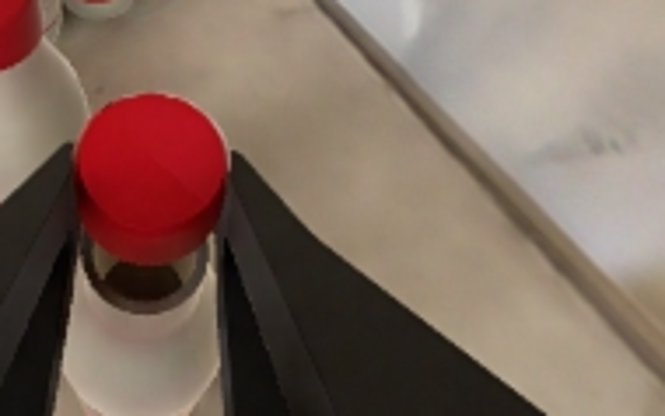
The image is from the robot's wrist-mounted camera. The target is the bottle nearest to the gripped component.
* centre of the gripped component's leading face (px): (149, 192)
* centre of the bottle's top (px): (145, 249)
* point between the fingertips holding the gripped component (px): (150, 173)
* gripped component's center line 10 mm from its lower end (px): (151, 168)
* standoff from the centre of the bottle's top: 2 mm
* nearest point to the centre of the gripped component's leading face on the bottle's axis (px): (145, 246)
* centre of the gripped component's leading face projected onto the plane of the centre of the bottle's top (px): (149, 195)
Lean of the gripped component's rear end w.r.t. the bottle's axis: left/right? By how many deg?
0 degrees
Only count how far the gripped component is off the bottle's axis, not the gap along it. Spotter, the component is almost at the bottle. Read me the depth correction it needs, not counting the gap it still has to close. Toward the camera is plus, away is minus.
+9 mm
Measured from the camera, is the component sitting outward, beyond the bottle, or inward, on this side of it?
Outward
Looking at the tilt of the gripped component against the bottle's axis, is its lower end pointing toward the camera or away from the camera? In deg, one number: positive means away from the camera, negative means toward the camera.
1
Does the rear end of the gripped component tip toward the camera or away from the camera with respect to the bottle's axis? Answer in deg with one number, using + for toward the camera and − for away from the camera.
1
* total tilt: 1 degree
